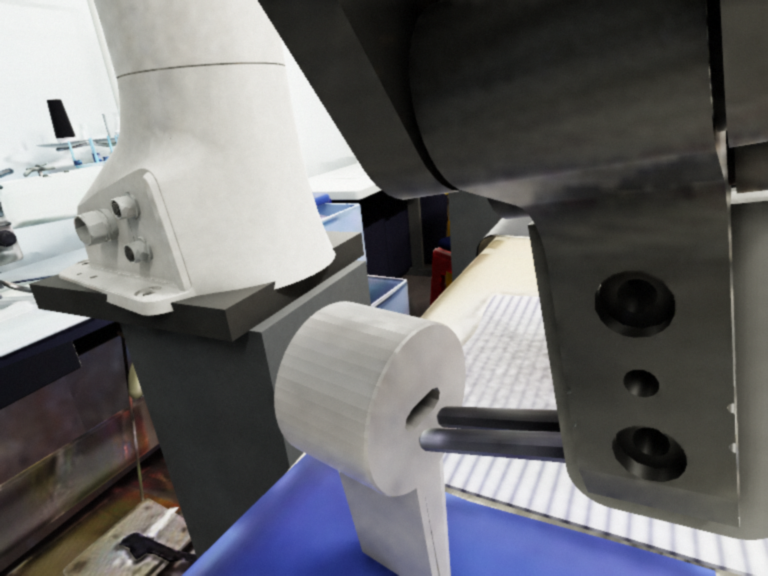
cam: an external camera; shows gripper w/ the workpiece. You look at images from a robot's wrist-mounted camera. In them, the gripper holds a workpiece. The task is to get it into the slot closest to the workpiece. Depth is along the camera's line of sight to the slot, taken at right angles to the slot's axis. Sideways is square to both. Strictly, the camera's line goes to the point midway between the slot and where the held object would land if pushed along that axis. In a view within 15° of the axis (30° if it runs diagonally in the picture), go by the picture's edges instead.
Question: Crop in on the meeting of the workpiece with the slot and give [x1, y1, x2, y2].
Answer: [300, 310, 550, 560]
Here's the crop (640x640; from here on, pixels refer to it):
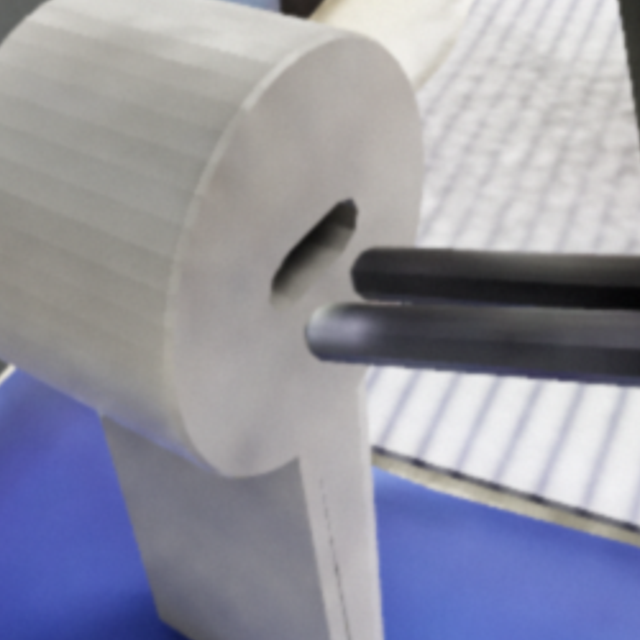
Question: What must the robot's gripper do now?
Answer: Tilt the workpiece's rear end 14° toward the bottom of the picture and 12° to the far side, pivoting on its leading end. Shift the workpiece 2.9 mm toward the top of the picture and 3.2 mm to the far side. Then slide it straight in.
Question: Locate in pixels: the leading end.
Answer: [334, 300]
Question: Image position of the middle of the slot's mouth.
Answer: [315, 253]
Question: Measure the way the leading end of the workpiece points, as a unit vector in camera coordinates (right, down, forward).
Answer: [-0.73, 0.14, 0.67]
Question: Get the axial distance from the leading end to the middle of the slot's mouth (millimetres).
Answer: 4.7
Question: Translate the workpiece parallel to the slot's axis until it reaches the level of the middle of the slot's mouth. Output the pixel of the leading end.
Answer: [285, 280]
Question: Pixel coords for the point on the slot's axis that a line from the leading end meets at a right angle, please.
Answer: [364, 271]
